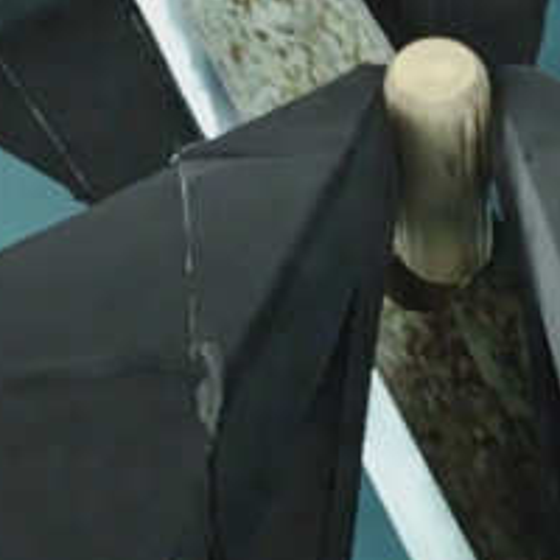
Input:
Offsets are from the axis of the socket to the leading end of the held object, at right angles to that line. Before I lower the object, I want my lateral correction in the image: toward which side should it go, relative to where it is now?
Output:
The left.

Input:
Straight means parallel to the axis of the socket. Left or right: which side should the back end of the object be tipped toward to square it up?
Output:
Left

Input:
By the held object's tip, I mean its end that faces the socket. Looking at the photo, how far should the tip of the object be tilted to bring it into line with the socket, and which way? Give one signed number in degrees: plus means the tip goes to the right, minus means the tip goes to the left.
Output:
6.9°

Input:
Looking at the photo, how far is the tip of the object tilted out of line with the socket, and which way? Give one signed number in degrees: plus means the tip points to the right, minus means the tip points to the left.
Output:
-6.9°

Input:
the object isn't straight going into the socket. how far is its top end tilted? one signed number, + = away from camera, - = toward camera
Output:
-6.4°
